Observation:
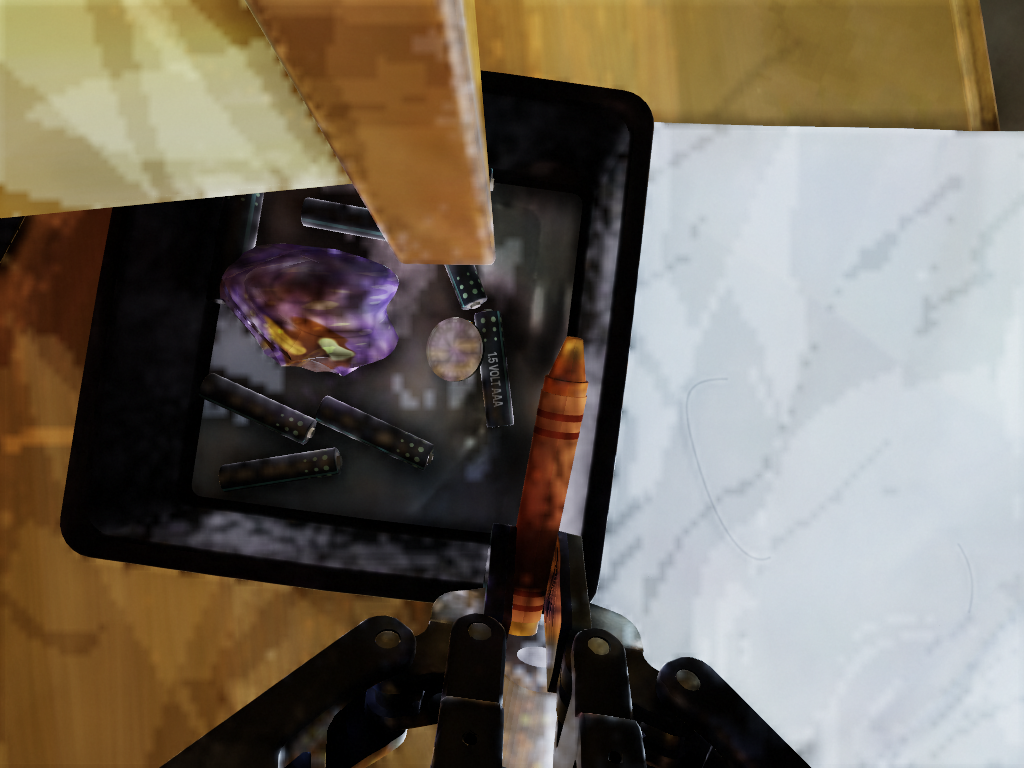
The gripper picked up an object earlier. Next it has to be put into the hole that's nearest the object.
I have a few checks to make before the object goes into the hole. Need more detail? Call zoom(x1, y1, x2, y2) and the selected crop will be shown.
zoom(370, 480, 610, 720)
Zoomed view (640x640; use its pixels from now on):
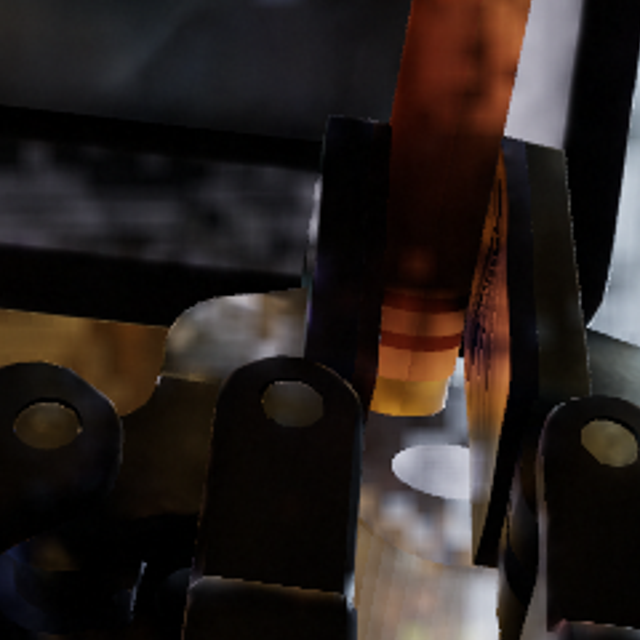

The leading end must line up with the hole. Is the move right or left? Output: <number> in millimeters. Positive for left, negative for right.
-7.9

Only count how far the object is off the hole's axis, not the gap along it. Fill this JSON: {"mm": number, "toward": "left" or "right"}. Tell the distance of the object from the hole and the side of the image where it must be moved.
{"mm": 7.9, "toward": "right"}

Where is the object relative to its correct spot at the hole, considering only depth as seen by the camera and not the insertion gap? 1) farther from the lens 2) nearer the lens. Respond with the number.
2

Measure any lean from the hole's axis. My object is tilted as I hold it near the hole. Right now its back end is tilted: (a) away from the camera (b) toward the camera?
a

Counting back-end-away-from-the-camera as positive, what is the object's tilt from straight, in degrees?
6 degrees
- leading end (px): [393, 401]
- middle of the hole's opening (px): [452, 471]
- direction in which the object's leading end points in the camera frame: [-0.16, 0.92, 0.35]
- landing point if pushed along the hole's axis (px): [376, 488]
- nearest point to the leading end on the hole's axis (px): [470, 385]
